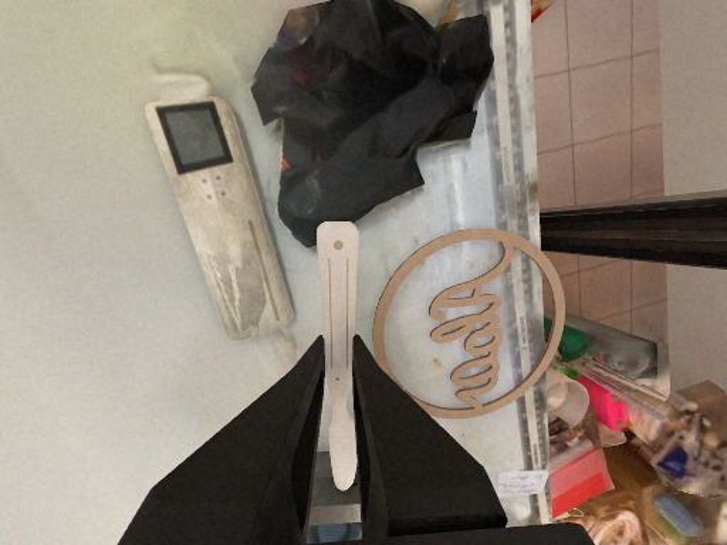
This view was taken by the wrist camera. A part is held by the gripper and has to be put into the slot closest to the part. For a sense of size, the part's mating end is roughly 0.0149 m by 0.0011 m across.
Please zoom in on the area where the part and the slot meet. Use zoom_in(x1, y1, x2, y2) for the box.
zoom_in(270, 390, 420, 540)
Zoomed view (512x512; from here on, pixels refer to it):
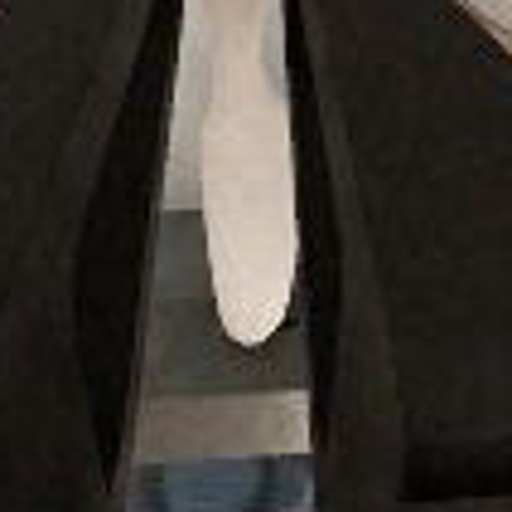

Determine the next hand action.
Swing the part's rear end 3.0 deg right, pivoting on its leading end. Roll it 6.1 deg clockwise, as seen from its rear end. Move the part 1.2 mm right and 3.6 mm to the far side. Then push it straight in.
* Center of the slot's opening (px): (261, 324)
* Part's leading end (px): (254, 340)
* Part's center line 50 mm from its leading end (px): (253, 197)
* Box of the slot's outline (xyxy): [223, 315, 299, 334]
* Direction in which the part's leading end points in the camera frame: [-0.03, 0.91, 0.40]
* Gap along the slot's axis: 1.9 mm
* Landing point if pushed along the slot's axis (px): (253, 345)
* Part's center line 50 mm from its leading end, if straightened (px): (268, 195)
